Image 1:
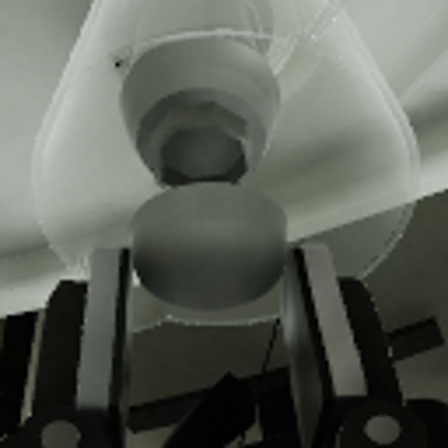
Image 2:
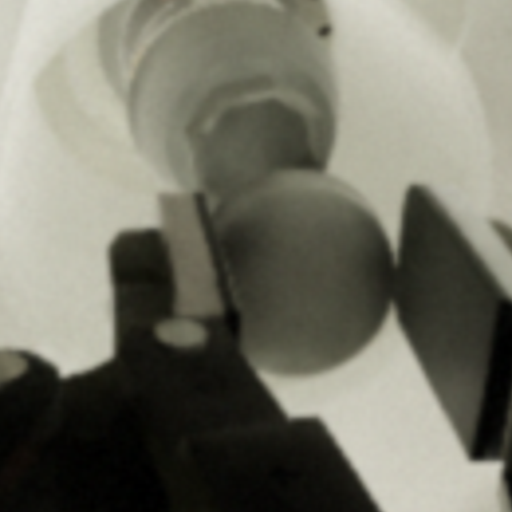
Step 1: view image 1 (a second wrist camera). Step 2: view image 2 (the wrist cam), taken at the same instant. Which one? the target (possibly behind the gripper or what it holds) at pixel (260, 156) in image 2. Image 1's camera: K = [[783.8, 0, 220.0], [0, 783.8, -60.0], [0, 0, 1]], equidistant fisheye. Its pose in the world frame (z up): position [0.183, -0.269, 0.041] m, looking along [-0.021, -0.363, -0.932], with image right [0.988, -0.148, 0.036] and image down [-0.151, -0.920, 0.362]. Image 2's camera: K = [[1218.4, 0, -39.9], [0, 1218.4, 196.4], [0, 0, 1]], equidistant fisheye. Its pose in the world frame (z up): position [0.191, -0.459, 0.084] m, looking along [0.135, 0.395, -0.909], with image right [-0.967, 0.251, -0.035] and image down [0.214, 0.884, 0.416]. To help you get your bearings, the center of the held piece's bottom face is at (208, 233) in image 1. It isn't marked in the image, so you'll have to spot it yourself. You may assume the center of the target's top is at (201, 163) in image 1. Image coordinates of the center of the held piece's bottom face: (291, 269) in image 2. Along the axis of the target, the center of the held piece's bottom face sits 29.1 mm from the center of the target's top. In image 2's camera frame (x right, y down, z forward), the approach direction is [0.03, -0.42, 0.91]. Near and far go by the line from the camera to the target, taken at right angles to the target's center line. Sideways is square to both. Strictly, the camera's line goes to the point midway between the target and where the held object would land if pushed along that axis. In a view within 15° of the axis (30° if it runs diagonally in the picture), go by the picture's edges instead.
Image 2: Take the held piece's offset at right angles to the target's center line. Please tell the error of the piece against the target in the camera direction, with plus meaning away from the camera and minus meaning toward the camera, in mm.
+4.6 mm
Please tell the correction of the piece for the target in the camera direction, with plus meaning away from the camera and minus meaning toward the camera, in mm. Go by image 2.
-4.6 mm
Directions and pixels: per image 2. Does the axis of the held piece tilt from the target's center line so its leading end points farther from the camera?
Yes
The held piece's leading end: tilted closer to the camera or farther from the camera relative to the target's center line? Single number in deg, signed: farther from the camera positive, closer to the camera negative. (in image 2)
9
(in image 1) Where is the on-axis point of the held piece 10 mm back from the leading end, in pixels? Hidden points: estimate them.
(210, 276)
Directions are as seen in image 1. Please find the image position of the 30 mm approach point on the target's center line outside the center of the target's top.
(204, 256)
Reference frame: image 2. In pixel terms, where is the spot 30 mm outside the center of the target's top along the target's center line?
(299, 238)
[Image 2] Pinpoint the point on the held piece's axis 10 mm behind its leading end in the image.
(305, 292)
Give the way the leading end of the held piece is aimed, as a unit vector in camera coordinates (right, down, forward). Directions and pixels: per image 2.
[0.06, -0.26, 0.97]
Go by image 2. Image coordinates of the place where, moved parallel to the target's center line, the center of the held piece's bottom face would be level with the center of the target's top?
(255, 187)
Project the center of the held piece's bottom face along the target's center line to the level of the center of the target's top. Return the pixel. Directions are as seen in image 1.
(205, 143)
